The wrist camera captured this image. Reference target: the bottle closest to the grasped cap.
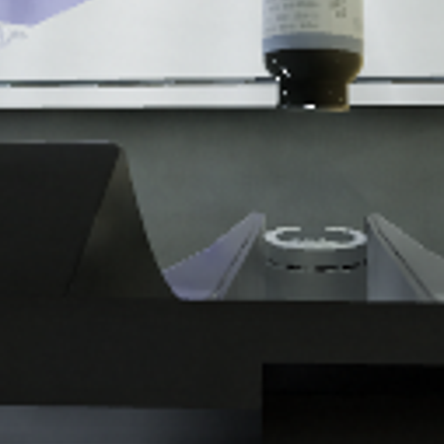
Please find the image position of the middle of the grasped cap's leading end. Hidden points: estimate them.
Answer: (315, 236)

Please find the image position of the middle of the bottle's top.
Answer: (313, 107)

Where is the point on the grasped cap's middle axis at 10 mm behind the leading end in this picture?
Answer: (316, 295)

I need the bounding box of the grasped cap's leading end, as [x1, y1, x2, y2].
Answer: [263, 226, 368, 248]

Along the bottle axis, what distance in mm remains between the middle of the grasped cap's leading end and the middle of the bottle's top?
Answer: 24 mm

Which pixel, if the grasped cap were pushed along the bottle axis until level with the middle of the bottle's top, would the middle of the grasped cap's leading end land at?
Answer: (315, 106)

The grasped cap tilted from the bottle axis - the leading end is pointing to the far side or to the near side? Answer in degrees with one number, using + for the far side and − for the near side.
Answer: -9

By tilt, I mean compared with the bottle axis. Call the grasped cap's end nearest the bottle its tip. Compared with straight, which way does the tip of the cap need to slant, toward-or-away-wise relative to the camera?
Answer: Away from the camera

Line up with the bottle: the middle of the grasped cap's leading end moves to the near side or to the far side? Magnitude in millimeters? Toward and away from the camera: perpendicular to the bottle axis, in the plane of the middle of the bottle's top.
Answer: Can't tell exactly from this view: somewhere between 12 mm to the near side and 15 mm to the far side. A closer look or another angle would help.
